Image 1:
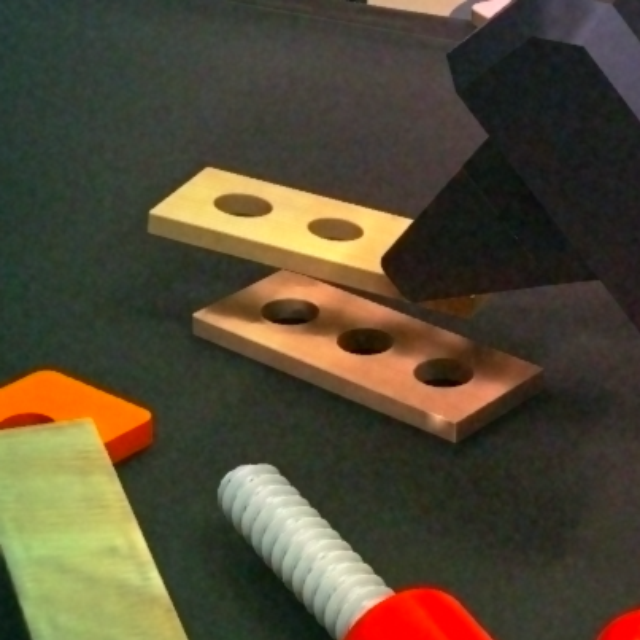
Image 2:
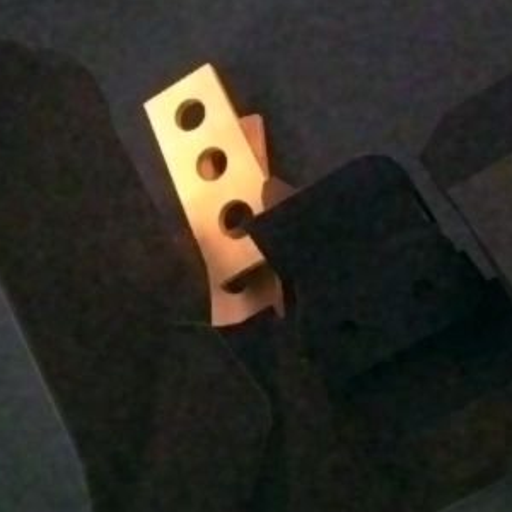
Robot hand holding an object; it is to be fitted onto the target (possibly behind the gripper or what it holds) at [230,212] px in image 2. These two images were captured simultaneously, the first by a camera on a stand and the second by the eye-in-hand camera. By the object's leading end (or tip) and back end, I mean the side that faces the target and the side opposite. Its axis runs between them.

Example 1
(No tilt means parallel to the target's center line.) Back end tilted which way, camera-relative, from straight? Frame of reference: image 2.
Toward the camera.
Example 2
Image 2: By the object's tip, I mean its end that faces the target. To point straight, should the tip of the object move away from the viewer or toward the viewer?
toward
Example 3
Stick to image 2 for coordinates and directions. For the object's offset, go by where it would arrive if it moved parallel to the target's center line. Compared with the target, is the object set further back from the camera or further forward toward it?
Further back
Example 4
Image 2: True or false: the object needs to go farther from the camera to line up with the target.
False
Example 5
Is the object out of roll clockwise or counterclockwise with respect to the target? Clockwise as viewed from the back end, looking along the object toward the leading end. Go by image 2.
counterclockwise
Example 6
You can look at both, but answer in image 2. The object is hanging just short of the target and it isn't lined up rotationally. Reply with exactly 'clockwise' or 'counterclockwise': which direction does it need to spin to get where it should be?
clockwise
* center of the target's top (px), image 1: [366, 340]
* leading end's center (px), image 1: [332, 251]
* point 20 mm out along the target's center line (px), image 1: [367, 253]
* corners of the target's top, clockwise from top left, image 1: [188, 314], [285, 266], [548, 368], [456, 424]
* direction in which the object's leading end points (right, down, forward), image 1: [-0.15, 0.89, 0.43]
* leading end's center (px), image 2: [216, 167]
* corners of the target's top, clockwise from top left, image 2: [190, 130], [258, 111], [280, 318], [197, 329]
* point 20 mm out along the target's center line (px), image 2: [202, 201]
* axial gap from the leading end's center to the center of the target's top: 15 mm
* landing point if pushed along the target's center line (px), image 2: [236, 177]
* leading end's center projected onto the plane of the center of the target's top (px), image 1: [332, 317]
